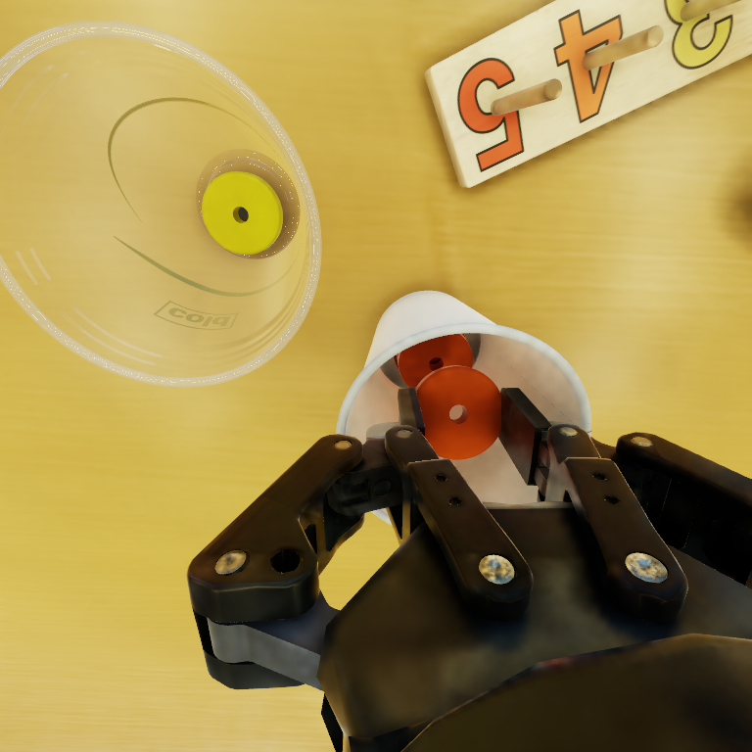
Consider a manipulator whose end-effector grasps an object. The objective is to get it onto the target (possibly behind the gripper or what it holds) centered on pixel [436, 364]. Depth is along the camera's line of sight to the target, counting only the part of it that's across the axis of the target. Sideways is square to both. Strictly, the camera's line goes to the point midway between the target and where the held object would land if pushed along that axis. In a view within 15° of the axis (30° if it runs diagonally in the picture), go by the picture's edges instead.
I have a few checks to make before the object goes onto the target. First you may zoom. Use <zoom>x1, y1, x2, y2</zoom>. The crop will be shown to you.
<zoom>310, 260, 540, 490</zoom>
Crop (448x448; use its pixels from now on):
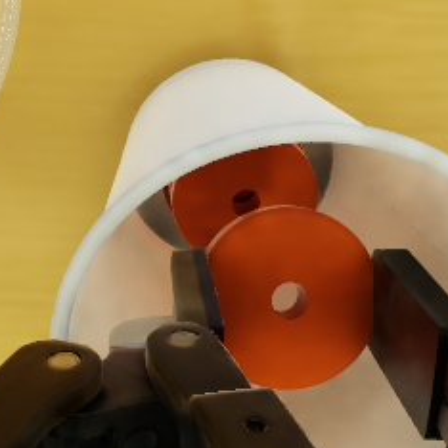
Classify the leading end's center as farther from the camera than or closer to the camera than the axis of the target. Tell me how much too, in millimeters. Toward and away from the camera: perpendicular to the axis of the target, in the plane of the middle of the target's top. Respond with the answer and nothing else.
farther, 3.7 mm
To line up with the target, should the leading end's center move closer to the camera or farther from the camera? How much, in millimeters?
closer, 3.7 mm
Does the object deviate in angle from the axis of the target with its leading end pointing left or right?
left
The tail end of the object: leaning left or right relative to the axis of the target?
right
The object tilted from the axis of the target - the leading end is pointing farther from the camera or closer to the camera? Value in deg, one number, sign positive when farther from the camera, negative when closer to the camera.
+19
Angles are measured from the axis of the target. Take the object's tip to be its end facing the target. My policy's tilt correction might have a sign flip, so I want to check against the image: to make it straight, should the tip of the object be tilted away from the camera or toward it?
The tip should be tilted toward the camera.
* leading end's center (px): (280, 293)
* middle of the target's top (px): (246, 203)
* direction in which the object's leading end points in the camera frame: [-0.03, -0.07, 1.00]
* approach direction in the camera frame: [-0.01, -0.42, 0.91]
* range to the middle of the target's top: 21.4 cm
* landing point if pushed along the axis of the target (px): (251, 215)
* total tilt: 21°
